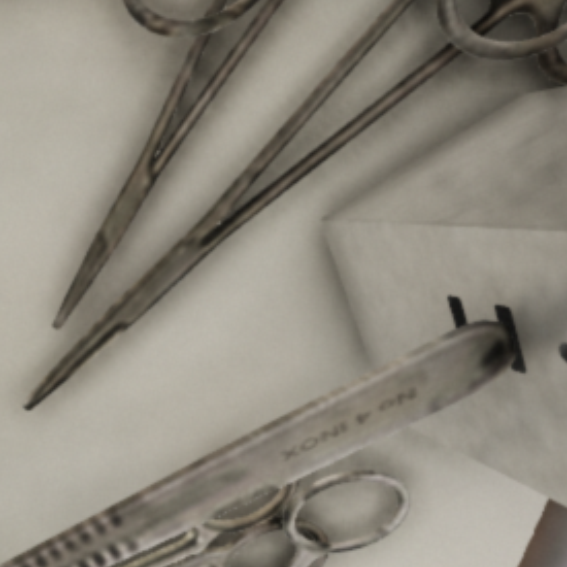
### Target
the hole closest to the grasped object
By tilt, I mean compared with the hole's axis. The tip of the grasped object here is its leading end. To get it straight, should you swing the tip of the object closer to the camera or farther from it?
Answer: closer

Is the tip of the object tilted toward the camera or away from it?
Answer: away

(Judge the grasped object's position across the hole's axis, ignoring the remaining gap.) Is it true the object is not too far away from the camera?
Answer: Yes

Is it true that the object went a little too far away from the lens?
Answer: No

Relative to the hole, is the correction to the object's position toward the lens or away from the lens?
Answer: Away from the lens
